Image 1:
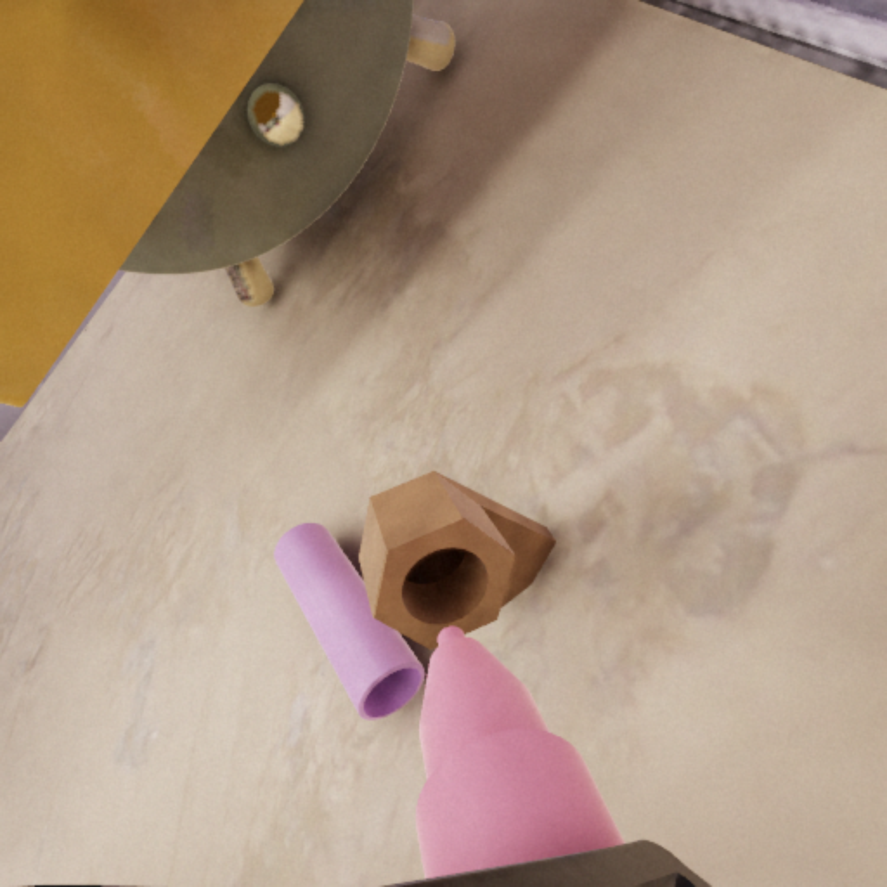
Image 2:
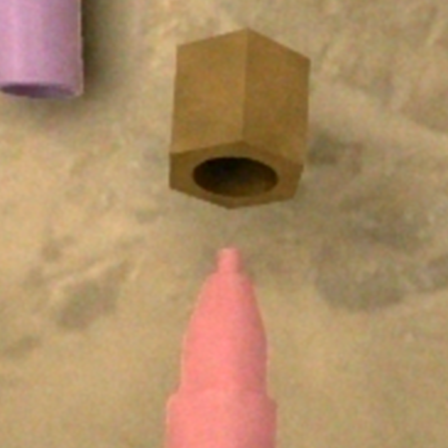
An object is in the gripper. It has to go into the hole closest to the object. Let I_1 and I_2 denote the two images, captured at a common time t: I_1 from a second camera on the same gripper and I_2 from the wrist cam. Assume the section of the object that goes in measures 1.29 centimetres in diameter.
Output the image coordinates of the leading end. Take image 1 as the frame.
[449, 634]

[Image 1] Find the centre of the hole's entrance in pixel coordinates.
[445, 587]

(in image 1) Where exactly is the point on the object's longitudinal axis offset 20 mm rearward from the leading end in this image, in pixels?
[480, 727]

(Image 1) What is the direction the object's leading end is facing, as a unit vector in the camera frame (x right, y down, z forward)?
[-0.19, -0.29, 0.94]

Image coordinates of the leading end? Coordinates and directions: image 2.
[230, 248]

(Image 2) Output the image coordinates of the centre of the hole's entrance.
[235, 177]

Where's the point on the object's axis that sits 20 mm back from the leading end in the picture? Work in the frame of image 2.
[225, 347]

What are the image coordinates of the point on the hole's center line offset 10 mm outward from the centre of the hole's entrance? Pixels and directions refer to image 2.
[232, 225]

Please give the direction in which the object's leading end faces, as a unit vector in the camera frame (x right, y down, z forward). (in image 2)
[0.04, -0.97, 0.24]

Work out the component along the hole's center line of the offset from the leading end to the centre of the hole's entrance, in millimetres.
16.7

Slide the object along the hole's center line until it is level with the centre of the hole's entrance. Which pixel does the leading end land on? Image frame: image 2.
[235, 166]

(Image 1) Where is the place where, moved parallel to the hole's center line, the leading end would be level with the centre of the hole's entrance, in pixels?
[426, 576]

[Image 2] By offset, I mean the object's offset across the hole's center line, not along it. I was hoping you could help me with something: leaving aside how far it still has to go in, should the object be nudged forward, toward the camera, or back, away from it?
back

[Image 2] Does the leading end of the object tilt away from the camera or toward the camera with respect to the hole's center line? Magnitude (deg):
5° away

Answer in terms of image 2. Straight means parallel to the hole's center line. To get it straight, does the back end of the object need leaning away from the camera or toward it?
Away from the camera
